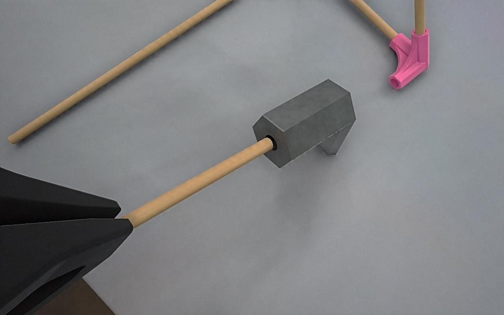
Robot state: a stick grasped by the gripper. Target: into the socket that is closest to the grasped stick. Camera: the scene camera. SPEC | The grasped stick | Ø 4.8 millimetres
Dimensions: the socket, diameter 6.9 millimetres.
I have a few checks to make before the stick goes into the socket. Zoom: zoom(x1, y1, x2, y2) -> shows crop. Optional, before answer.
zoom(200, 100, 320, 220)
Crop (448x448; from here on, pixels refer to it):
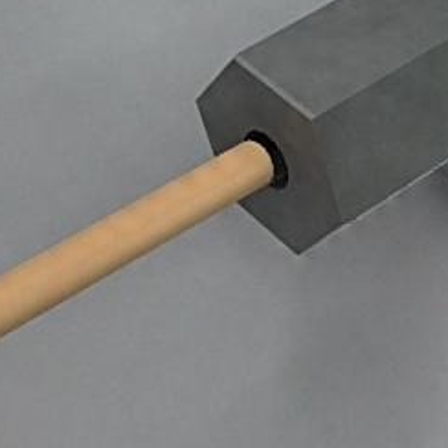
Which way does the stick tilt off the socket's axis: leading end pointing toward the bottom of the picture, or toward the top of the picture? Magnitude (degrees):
1° down
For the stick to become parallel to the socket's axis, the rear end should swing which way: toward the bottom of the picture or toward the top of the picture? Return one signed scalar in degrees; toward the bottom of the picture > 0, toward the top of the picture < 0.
1
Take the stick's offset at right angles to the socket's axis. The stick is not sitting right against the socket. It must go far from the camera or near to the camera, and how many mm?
Far from the camera, by 2.9 mm.
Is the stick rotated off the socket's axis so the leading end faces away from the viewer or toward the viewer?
Away
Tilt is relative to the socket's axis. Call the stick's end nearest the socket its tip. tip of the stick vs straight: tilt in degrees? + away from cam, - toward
+6°
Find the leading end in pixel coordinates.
(258, 161)
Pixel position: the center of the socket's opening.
(266, 160)
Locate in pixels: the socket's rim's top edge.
(249, 131)
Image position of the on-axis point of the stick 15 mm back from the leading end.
(145, 225)
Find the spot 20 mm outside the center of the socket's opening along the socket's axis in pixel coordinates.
(110, 252)
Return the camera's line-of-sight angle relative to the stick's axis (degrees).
55
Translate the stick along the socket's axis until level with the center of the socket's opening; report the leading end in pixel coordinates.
(276, 150)
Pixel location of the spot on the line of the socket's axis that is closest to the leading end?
(248, 170)
